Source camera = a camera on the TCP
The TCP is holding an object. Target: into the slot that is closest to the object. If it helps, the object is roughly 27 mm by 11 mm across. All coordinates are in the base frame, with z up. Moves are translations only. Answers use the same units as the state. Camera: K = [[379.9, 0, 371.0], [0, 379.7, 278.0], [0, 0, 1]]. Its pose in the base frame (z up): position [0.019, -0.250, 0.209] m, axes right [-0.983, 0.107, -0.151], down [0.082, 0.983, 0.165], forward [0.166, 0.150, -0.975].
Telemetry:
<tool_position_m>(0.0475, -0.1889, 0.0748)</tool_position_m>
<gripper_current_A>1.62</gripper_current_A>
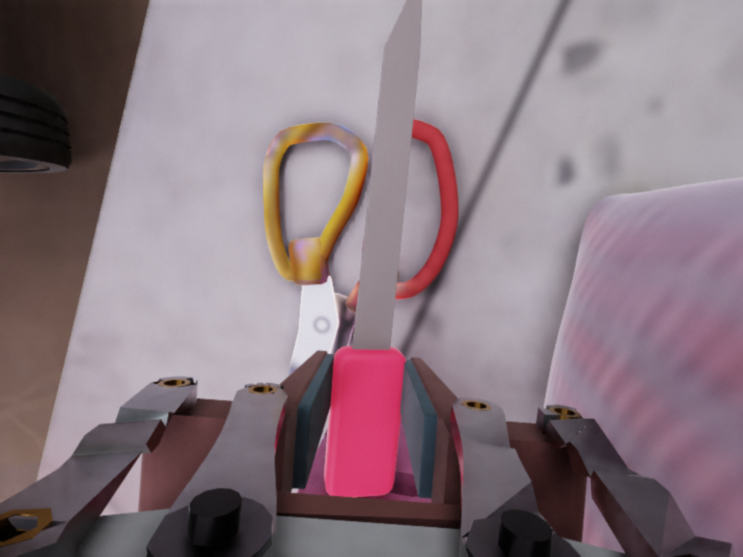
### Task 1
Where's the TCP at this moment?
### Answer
(0.0475, -0.1889, 0.0748)

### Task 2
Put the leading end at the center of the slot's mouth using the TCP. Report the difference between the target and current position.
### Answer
(-0.0095, 0.0029, -0.0095)
